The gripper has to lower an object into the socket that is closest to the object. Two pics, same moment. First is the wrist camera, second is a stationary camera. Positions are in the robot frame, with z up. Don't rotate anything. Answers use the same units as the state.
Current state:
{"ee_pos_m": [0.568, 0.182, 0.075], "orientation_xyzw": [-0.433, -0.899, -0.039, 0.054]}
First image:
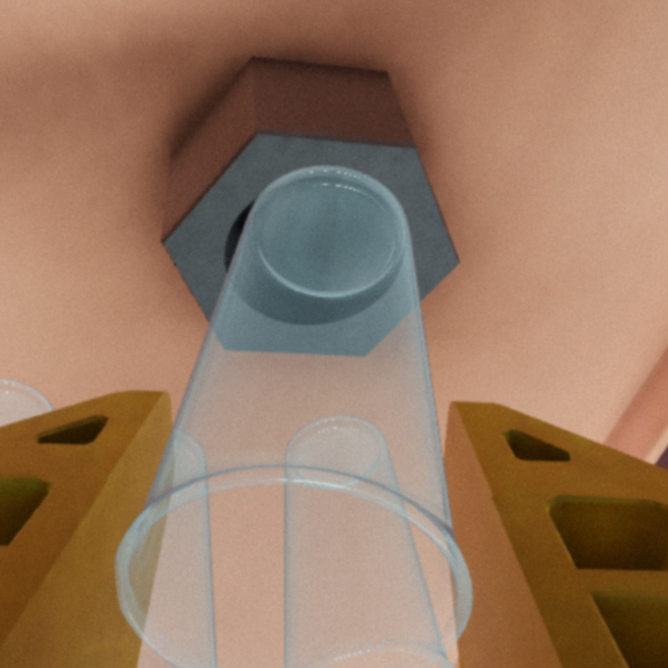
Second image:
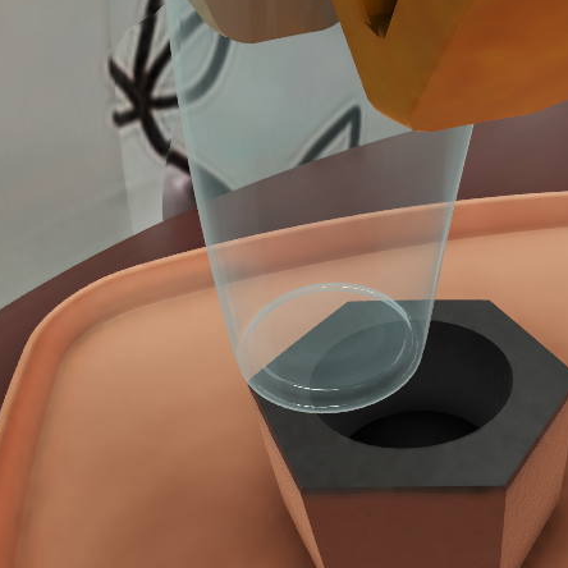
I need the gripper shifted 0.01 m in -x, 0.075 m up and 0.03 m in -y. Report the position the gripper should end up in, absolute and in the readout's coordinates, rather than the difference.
[0.558, 0.152, 0.150]
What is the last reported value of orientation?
[-0.433, -0.899, -0.039, 0.054]
